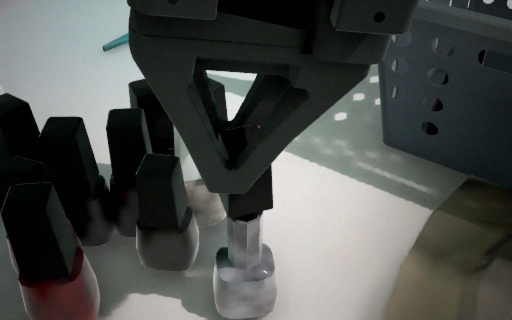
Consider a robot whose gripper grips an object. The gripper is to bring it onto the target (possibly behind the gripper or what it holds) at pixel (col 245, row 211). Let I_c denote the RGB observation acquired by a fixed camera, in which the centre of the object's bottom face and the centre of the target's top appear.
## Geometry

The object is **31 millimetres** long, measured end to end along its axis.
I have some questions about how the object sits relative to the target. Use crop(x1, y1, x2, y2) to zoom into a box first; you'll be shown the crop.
crop(180, 120, 310, 250)
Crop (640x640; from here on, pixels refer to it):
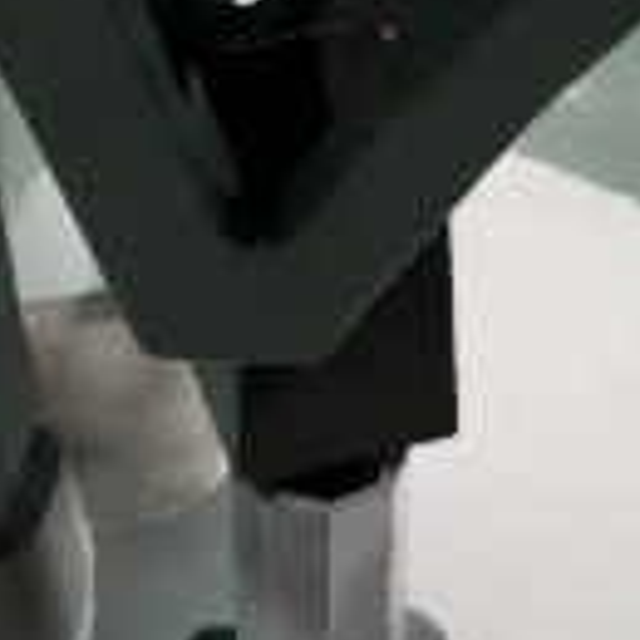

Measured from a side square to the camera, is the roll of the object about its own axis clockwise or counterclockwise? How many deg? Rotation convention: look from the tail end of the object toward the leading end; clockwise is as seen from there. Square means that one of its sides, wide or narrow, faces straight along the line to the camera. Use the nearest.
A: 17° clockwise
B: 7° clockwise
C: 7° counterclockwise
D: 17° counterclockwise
D

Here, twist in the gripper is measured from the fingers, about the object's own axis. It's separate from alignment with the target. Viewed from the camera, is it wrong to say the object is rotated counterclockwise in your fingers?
No

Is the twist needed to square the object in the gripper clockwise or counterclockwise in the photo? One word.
clockwise

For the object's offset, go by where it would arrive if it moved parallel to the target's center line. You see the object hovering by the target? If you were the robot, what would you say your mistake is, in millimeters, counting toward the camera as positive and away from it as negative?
-4.2 mm

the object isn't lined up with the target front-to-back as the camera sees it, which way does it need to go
forward, toward the camera
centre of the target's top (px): (320, 449)
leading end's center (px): (317, 380)
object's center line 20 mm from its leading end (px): (317, 198)
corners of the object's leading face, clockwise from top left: (175, 328), (391, 284), (465, 435), (236, 485)
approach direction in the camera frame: [-0.01, 0.77, 0.64]
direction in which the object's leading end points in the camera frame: [-0.01, 0.77, 0.64]
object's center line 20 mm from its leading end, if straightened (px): (317, 197)
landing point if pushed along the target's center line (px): (317, 414)
